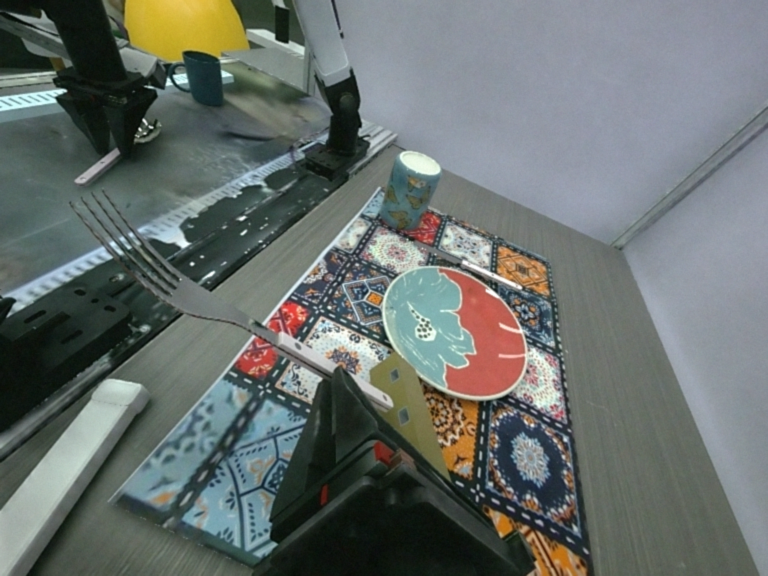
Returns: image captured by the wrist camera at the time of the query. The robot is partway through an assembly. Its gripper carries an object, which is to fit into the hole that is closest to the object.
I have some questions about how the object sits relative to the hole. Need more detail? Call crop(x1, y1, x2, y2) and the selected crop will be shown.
crop(320, 330, 420, 430)
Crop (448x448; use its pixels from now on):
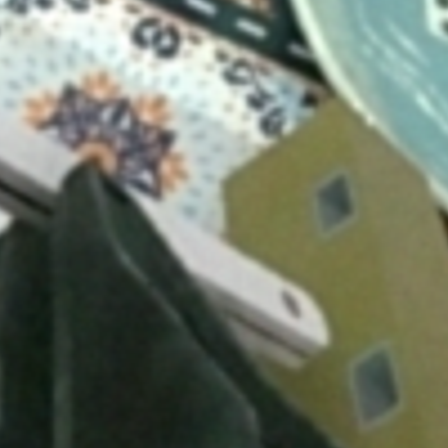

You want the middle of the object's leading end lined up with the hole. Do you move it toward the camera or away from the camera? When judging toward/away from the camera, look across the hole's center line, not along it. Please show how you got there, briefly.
Leading end at (311, 337), hole at (375, 385)
Gap along the axis ≈ 14.1 mm
Pushed straight in, it lands at (357, 372)
Its miss has a component of 22.3 px away from the camera
Scale that way ≈ 3.91 px/mm
Offset = 22.3 / 3.91 = 5.7 mm
Final answer: Toward

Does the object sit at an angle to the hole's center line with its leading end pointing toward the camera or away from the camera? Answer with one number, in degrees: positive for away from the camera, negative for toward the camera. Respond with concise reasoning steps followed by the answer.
If it were straight, the object would be seen about 49° from end-on
It's seen about 41° from end-on
Its tail end leans 49 - 41 = 8° toward the camera, so its leading end points away from the camera
Final answer: 8

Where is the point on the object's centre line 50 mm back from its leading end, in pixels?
(131, 233)

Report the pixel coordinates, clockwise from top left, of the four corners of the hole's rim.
(351, 368), (386, 345), (400, 403), (363, 427)

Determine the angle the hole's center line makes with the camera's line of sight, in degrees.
45 deg

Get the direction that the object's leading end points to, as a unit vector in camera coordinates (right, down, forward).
[0.59, 0.57, 0.57]

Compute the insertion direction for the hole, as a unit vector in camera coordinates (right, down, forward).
[0.62, 0.65, 0.43]

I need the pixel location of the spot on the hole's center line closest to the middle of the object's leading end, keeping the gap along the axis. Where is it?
(328, 349)

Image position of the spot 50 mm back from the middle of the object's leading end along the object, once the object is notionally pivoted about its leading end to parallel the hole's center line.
(126, 195)
